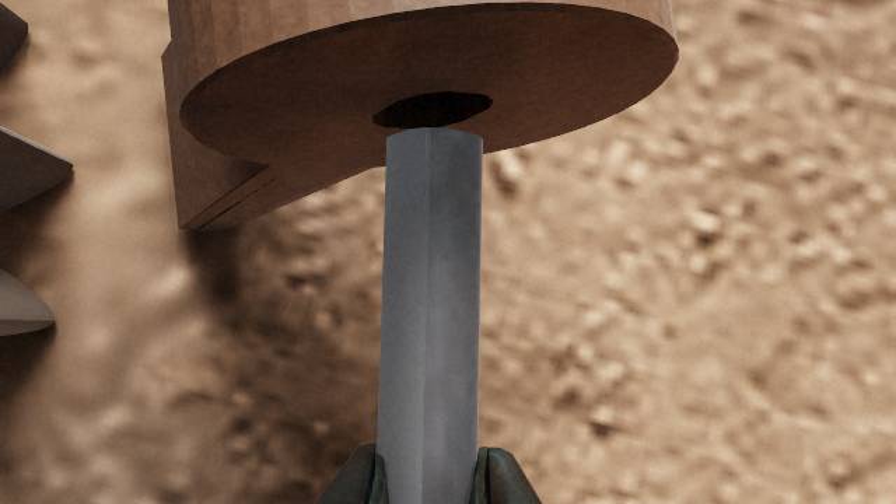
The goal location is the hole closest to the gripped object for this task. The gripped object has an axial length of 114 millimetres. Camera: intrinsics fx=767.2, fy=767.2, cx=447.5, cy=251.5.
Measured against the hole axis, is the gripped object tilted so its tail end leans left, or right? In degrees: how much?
Left, 9 deg

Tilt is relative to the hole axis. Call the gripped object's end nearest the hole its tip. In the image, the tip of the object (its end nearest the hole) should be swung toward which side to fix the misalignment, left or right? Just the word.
left

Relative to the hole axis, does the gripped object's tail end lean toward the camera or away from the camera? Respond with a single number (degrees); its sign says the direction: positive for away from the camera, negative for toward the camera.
-1

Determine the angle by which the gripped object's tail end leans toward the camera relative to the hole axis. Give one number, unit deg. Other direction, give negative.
1

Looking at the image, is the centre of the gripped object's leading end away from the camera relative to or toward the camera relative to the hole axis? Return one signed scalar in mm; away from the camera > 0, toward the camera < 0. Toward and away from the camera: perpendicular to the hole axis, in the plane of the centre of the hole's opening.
-3.4

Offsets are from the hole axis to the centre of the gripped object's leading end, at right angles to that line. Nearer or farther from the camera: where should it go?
farther

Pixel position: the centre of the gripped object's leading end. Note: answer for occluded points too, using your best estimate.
(434, 140)

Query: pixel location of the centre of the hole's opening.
(432, 111)

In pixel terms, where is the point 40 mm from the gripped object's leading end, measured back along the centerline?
(426, 458)

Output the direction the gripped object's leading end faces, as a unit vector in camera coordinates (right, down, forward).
[0.02, -0.99, 0.11]

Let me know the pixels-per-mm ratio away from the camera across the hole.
2.1

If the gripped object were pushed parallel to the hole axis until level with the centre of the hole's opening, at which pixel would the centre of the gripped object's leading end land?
(429, 104)

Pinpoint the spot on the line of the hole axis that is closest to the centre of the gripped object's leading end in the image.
(437, 146)
